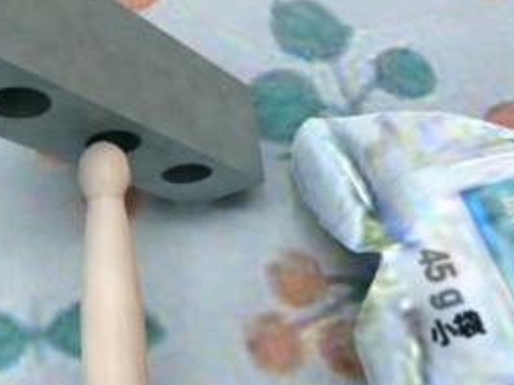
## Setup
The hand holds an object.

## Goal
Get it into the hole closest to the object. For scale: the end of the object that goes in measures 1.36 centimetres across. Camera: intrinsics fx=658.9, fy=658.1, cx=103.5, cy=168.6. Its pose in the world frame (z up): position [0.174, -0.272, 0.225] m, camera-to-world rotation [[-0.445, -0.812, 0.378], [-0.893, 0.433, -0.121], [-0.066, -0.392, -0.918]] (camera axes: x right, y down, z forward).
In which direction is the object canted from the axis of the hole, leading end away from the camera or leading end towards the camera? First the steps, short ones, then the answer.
If it were straight, the object would be seen about 64° from end-on
It's seen about 70° from end-on
Its rear end leans 70 - 64 = 6° away from the camera, so its leading end points towards the camera
Answer: Towards

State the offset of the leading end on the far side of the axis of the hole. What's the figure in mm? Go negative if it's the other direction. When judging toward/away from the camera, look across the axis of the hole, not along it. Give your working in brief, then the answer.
Leading end at (102, 143), hole at (113, 143)
Gap along the axis ≈ 2.8 mm
Pushed straight in, it lands at (101, 133)
Its miss has a component of 10.0 px towards the camera
Scale that way ≈ 1.59 px/mm
Offset = 10.0 / 1.59 = 6.3 mm
Answer: -6.3

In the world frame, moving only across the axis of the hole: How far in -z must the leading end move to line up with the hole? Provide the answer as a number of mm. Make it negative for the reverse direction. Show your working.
Move right ≈ 3.0 mm, along [-0.40, -0.92, -0.04]
Move away from the camera ≈ 6.3 mm, along [0.01, 0.03, -1.00]
z: 3.0 × -0.04 + 6.3 × -1.0 = -6.4 mm
Answer: +6.4

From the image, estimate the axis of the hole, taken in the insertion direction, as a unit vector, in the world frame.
[0.92, -0.40, 0.00]

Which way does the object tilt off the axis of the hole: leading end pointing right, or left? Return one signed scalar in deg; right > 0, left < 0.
0

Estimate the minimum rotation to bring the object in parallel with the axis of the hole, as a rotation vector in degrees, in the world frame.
[2, 5, 0]

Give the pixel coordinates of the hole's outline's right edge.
(142, 141)

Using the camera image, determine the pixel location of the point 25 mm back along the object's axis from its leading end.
(107, 234)

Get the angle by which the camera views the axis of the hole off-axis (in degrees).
65 degrees
